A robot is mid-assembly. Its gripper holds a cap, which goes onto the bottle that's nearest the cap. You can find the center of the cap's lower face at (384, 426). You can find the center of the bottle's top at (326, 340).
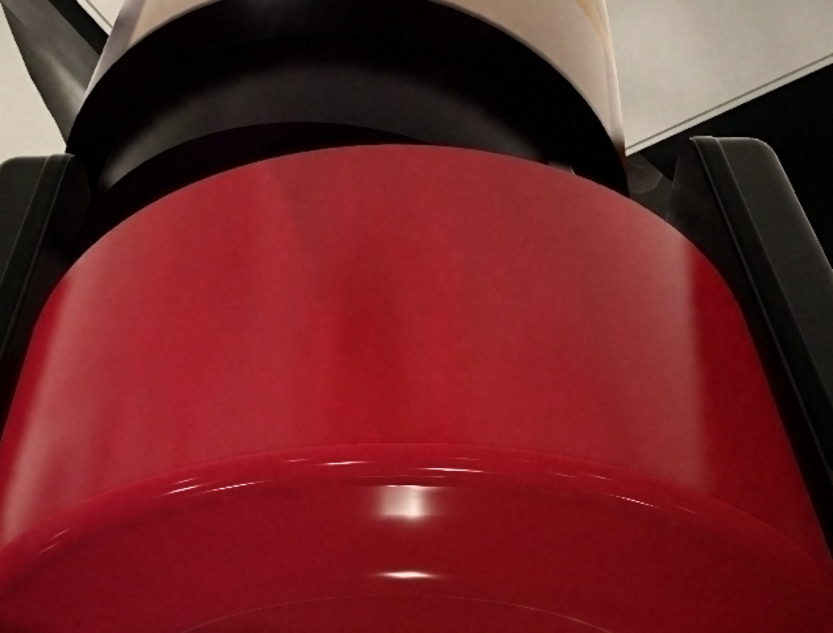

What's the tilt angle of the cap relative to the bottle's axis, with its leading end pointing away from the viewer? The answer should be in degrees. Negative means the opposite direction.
0
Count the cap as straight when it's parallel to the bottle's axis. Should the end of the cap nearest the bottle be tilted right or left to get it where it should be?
right
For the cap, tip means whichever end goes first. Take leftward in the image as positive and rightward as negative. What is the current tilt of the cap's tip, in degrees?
5°
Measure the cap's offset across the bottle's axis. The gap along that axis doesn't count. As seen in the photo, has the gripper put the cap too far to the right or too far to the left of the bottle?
It has put it too far to the right.
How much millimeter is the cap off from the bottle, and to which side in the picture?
5.1 mm to the right
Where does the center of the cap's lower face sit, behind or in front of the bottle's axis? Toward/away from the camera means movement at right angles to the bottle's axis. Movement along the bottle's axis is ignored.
In front
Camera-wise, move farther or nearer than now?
Farther
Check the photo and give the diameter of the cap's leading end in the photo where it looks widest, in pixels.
723 px
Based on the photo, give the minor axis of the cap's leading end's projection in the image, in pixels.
461 px
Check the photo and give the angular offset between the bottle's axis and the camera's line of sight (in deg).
48°
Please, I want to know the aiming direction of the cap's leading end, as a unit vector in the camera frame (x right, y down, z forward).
[0.02, -0.72, 0.70]
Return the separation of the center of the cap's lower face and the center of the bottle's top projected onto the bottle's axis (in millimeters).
10.5 mm
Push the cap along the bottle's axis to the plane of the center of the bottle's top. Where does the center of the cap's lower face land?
(393, 320)
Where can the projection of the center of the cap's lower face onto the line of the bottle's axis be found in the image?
(310, 445)
